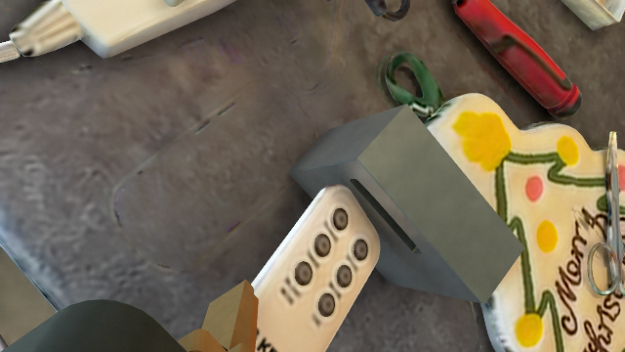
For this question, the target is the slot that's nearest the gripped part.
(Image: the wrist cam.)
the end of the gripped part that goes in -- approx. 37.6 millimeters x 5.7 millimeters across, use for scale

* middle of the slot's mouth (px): (386, 217)
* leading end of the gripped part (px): (360, 211)
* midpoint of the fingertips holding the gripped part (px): (278, 348)
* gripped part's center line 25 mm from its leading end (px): (328, 259)
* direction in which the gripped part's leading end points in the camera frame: [0.50, -0.64, 0.58]
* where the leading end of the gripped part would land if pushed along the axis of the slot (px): (363, 208)
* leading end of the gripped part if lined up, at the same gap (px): (383, 220)
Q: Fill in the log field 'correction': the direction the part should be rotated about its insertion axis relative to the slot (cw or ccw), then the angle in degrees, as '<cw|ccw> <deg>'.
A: ccw 13
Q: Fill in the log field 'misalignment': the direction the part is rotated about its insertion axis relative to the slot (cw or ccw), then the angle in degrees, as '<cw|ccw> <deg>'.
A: cw 13
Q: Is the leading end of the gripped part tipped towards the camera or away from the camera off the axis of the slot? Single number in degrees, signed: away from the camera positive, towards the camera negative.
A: 16
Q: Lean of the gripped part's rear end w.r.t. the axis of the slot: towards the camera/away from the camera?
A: towards
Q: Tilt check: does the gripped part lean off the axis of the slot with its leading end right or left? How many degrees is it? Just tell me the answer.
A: 6° left
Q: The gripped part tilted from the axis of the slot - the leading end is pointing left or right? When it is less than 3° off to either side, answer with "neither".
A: left
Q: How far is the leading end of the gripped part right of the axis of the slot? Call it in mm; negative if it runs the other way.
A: -8.8
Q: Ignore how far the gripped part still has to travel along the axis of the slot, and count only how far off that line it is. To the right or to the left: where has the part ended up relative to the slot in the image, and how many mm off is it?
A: To the left, 8.8 mm
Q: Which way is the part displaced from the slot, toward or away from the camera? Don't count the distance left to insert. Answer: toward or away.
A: away
